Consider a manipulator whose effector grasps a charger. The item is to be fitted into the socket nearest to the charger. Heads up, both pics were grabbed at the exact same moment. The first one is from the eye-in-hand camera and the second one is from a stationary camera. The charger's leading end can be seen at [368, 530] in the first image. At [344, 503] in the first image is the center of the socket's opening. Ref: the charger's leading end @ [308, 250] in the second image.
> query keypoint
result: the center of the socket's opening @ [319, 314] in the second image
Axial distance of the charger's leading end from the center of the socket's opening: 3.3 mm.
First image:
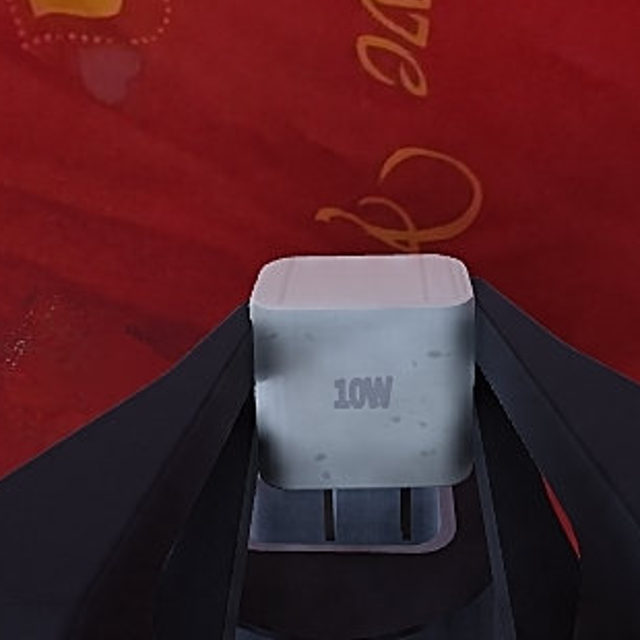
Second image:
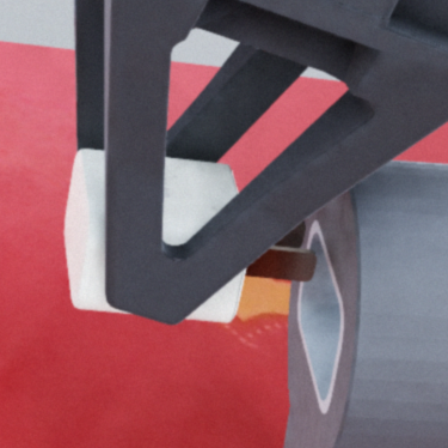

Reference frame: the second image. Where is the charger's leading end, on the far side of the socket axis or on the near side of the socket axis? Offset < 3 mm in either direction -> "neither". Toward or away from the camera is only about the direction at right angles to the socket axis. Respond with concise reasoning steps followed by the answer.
The second image: leading end at [308, 250], socket at [319, 314]
The first image: leading end at [368, 530], socket at [344, 503]
Let g be the gap along the axis, d the offset away from the second image's camera, and s the offset downward in the second image
s ≈ -12.5 mm
In the second image it looks 2.8 mm out along the axis: 0.98 g + 0.21 d = 2.8
In the first image it looks 4.1 mm across the axis (right is positive): 0.89 d - 0.45 s = 4.1
Solving: g = 3.2 mm, d = -1.7 mm
=> neither
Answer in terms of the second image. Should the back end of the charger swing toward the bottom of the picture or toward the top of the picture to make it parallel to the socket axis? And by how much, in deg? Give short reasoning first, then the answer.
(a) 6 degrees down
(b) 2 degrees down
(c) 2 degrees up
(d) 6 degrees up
Leading end at [308, 250]
30 mm back along its center line: [157, 234]
If it were straight, that would be at [156, 240]
The difference has a component of 5.7 px toward the top of the picture
At about 5.21 px/mm, that's 5.7 / 5.21 = 1.1 mm
Its back end leans asin(1.1 / 30) = 2° that way, so its leading end points toward the bottom of the picture
=> b
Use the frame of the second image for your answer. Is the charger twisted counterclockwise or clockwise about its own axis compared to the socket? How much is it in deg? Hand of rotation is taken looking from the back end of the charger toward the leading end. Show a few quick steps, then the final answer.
Across its leading end, its midline runs from [305, 264] to [312, 236]
Matched to the socket, that would run from [305, 263] to [312, 236]
So it's rolled about 2° counterclockwise
=> counterclockwise, 2 degrees
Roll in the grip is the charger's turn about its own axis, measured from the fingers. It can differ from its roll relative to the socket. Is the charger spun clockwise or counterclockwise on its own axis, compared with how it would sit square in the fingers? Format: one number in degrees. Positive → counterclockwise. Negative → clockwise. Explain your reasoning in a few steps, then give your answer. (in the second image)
Across its leading end, its midline runs from [305, 264] to [312, 236]
Square in the fingers, that would run from [305, 264] to [312, 235]
So it's rolled about 1° clockwise
=> -1
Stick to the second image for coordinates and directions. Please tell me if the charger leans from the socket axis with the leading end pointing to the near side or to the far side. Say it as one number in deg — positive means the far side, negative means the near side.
2
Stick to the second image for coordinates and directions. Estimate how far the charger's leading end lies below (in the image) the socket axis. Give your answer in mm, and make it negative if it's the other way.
-12.5
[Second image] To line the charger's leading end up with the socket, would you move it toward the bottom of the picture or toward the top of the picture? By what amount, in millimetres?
down, 12.5 mm
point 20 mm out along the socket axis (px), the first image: [343, 403]
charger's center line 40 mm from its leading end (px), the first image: [363, 313]
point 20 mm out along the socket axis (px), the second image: [218, 309]
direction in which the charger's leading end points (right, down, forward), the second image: [0.98, 0.10, 0.17]
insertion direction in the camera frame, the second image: [0.99, 0.06, 0.13]
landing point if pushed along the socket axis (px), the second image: [325, 251]
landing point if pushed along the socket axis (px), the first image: [368, 548]
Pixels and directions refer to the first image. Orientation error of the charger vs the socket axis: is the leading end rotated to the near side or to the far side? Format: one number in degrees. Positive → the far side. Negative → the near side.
3
